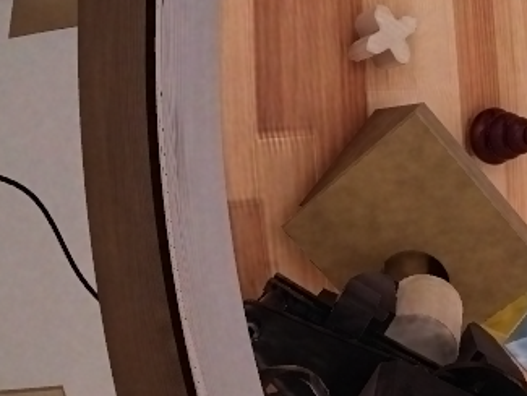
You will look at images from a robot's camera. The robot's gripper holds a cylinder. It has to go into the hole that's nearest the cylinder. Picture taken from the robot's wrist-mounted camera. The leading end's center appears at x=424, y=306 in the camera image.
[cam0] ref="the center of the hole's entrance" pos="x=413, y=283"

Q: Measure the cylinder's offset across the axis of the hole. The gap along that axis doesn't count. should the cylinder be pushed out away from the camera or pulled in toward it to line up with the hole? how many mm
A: pushed out away from the camera, 2.1 mm
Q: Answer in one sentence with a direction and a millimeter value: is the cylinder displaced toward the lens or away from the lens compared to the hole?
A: It is displaced 2.1 mm toward the lens.
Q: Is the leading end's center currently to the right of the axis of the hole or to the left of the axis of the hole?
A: Right
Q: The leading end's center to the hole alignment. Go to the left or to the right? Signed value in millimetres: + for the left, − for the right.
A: 6.9
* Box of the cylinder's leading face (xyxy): [387, 273, 462, 337]
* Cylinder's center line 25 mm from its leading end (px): x=416, y=342
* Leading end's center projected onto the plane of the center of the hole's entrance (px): x=430, y=283
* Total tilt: 1 degree
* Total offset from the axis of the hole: 7.2 mm
